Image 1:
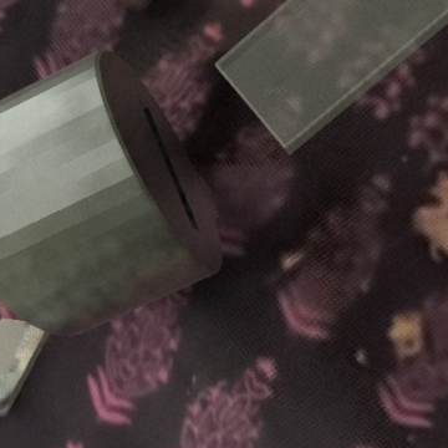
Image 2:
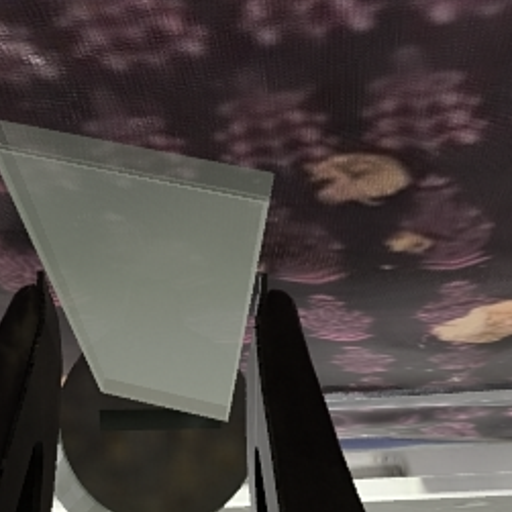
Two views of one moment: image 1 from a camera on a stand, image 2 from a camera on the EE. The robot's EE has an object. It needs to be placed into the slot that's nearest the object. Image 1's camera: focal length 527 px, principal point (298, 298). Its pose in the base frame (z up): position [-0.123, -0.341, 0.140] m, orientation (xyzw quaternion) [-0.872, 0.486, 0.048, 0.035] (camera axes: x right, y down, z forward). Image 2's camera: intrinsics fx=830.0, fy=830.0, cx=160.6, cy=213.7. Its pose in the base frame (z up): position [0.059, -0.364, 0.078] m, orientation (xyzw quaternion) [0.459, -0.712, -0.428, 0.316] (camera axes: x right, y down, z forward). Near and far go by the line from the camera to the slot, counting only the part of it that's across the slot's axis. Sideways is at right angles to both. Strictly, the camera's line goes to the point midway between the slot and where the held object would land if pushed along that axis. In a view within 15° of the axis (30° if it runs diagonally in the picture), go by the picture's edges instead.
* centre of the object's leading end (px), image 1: (250, 108)
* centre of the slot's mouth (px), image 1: (169, 165)
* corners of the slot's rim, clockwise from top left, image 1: (138, 98), (148, 107), (200, 231), (192, 228)
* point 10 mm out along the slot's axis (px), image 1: (214, 144)
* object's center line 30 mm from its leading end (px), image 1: (370, 6)
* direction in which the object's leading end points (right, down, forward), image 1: [-0.78, 0.62, 0.10]
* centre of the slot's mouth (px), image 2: (160, 419)
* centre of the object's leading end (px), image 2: (165, 399)
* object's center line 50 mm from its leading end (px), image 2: (155, 329)
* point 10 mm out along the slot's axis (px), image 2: (171, 409)
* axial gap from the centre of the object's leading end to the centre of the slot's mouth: 20 mm
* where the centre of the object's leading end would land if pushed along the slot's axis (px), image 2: (146, 420)
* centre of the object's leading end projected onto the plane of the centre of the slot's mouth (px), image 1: (162, 150)
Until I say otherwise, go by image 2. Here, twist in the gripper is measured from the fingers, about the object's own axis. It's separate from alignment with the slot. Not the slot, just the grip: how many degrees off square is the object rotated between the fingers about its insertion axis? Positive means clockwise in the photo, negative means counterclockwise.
13°
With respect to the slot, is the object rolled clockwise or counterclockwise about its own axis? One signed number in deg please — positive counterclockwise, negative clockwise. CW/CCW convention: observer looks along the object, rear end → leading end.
-17
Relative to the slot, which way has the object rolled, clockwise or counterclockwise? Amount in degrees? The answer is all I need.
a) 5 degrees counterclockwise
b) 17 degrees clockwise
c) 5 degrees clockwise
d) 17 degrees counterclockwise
b
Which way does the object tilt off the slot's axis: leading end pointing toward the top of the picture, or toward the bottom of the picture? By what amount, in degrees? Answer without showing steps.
up, 2 degrees
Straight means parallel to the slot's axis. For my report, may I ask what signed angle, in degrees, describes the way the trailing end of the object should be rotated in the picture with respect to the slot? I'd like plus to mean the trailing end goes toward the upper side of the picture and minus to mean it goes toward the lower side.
+2°
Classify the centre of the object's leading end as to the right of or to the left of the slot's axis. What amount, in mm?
left, 3 mm
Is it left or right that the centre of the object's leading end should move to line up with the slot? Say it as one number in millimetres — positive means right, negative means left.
3
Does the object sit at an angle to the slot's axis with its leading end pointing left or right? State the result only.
right
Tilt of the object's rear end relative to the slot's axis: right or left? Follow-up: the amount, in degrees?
left, 15 degrees
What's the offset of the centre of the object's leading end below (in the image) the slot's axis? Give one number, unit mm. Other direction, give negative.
0
